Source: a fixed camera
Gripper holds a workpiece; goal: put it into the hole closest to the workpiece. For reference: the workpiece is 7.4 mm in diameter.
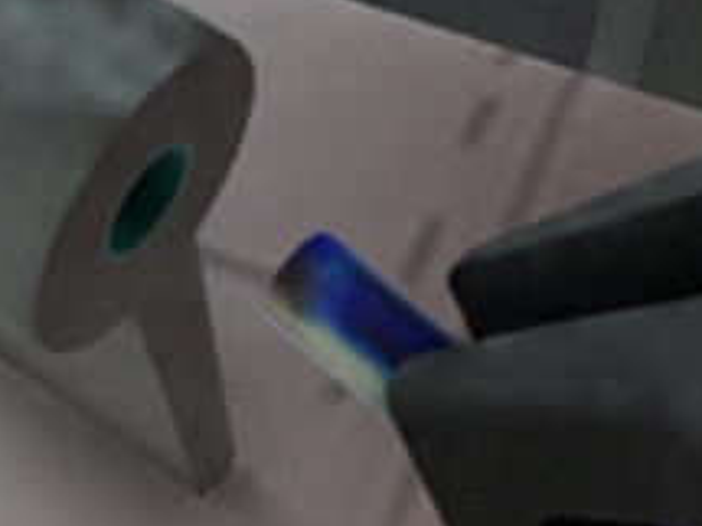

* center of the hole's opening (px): x=147, y=200
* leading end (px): x=289, y=267
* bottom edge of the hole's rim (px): x=113, y=253
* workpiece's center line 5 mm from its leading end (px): x=343, y=313
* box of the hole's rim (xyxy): [108, 146, 186, 254]
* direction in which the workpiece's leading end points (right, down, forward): [-0.74, -0.62, 0.27]
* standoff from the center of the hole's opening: 12 mm
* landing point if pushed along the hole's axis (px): x=153, y=180

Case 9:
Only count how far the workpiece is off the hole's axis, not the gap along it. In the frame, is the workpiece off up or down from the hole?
up

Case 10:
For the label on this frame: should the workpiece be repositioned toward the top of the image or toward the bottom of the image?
Bottom

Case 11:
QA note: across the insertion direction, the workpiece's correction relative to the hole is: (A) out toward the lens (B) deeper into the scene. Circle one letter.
B

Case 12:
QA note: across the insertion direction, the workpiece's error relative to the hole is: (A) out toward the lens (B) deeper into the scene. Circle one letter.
A

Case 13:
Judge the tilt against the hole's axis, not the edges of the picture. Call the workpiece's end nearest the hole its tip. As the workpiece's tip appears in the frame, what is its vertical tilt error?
Tip tilted up

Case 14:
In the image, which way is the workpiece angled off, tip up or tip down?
Tip up

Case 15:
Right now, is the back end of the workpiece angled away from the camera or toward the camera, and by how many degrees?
Away from the camera, 5 degrees

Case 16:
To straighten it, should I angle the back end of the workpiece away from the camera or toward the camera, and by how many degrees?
Toward the camera, 5 degrees
